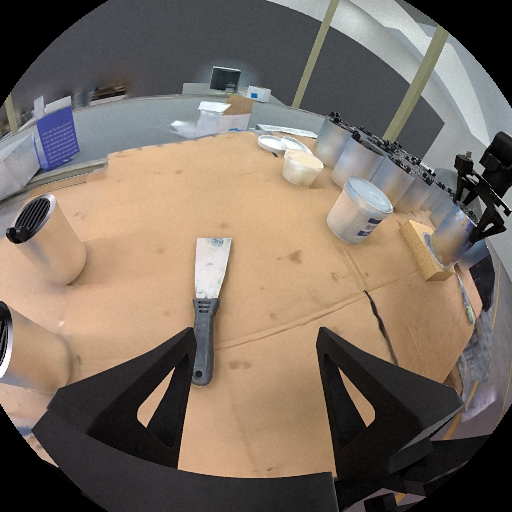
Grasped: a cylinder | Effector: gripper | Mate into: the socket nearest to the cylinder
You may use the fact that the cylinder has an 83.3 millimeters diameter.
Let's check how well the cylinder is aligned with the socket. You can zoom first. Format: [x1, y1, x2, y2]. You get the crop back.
[400, 190, 510, 300]
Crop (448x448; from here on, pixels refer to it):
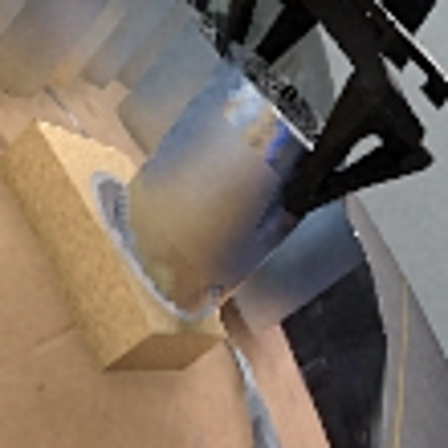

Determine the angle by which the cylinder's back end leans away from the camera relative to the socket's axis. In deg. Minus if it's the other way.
-7

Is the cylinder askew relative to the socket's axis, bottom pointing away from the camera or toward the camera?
away

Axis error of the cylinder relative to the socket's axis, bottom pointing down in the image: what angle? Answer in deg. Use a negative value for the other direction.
5

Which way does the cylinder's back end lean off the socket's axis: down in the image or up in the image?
up

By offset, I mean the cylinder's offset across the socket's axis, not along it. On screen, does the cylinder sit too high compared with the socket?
No
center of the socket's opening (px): (148, 242)
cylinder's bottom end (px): (167, 252)
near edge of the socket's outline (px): (129, 258)
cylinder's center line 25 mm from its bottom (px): (195, 220)
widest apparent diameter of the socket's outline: 153 px
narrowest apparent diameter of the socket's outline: 44 px
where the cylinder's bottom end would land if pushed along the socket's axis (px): (158, 260)
